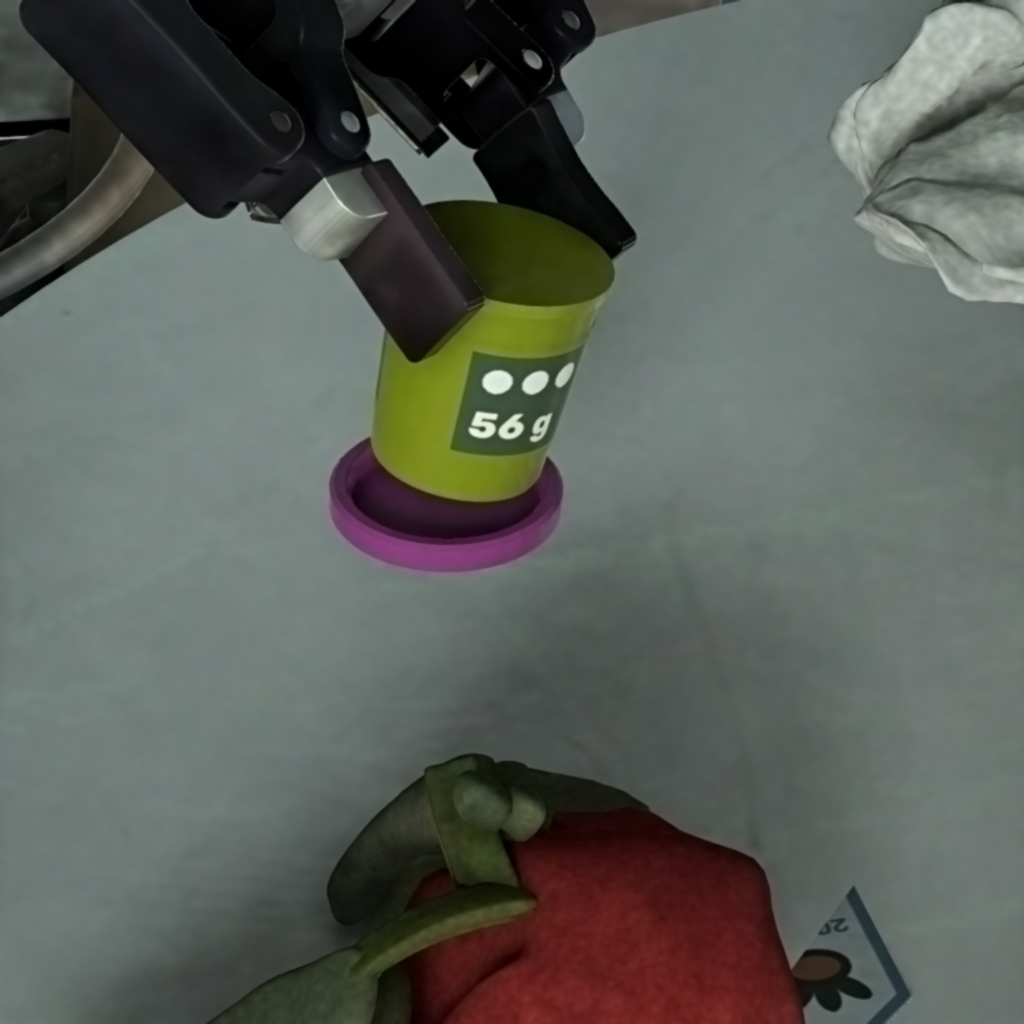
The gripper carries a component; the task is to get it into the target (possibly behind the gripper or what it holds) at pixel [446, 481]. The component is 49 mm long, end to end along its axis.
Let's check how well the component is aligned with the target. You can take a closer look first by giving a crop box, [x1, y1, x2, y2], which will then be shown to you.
[250, 260, 690, 700]
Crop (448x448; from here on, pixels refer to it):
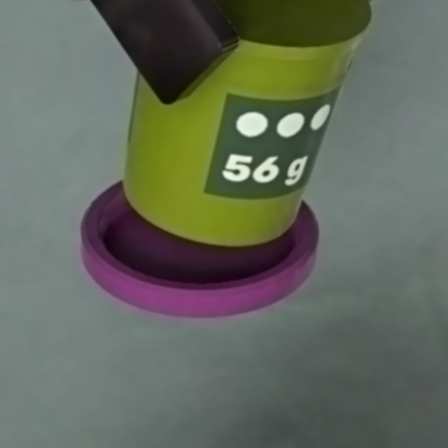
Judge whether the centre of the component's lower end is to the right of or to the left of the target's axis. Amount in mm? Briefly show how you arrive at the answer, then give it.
Leading end at (208, 201), target at (199, 225)
Gap along the axis ≈ 6.9 mm
Pushed straight in, it lands at (208, 229)
Its miss has a component of 8.4 px to the right
Scale that way ≈ 4.74 px/mm
Offset = 8.4 / 4.74 = 1.8 mm
Answer: 1.8 mm right
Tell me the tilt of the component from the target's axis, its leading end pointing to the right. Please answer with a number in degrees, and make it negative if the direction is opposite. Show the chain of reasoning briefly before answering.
Leading end at (208, 201)
30 mm back along its center line: (236, 77)
If it were straight, that would be at (209, 80)
The difference has a component of 26.3 px to the right
At about 4.85 px/mm, that's 26.3 / 4.85 = 5.4 mm
Its top leans asin(5.4 / 30) = 10° that way, so its leading end points to the left
Answer: -10
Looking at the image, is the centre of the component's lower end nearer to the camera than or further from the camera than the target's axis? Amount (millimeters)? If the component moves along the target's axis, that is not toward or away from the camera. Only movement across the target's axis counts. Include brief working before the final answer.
Leading end at (208, 201), target at (199, 225)
Gap along the axis ≈ 6.9 mm
Pushed straight in, it lands at (208, 229)
Its miss has a component of 3.4 px nearer to the camera
Scale that way ≈ 2.63 px/mm
Offset = 3.4 / 2.63 = 1.3 mm
Answer: 1.3 mm nearer
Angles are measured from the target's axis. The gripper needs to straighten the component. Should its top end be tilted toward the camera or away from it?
toward
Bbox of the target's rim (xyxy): [100, 171, 298, 281]
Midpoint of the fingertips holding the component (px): (286, 52)
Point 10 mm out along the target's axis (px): (200, 185)
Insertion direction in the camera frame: [-0.02, 0.83, 0.56]
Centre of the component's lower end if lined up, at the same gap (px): (200, 198)
